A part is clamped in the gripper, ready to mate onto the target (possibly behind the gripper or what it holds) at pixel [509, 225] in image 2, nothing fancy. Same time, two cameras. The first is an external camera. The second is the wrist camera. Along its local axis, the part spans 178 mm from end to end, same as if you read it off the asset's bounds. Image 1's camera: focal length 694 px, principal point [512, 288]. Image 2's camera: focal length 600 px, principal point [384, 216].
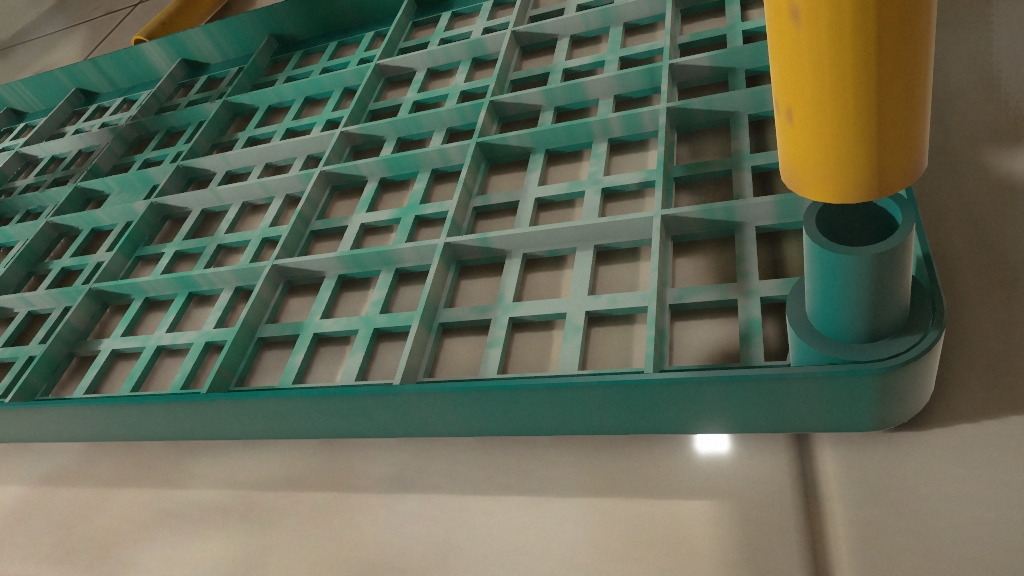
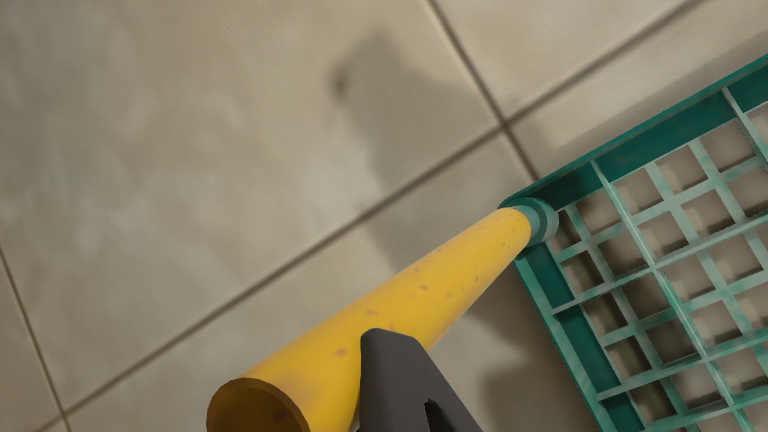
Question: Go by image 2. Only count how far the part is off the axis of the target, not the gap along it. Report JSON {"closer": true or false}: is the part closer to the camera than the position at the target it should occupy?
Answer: {"closer": true}

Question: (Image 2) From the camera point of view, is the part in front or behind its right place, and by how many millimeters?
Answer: In front, 1.2 mm

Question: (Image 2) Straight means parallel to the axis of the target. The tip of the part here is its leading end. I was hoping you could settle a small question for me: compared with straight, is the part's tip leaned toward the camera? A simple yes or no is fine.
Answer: No

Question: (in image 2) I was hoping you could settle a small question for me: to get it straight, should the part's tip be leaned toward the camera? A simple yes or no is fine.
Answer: Yes

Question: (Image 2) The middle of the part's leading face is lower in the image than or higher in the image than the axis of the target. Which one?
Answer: lower

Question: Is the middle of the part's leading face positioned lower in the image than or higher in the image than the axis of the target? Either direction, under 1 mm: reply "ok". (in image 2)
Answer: lower

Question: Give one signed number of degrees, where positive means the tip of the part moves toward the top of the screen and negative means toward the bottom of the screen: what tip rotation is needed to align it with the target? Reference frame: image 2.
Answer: -7
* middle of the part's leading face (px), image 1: [850, 163]
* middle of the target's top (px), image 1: [857, 218]
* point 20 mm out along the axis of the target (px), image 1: [859, 112]
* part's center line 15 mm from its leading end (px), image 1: [849, 69]
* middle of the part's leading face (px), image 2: [507, 230]
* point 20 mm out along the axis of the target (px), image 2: [496, 228]
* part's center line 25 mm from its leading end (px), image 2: [493, 242]
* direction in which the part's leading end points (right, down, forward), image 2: [0.40, -0.15, 0.91]
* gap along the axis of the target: 9.4 mm
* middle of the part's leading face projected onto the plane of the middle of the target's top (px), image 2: [513, 229]
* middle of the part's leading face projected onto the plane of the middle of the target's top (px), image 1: [850, 208]
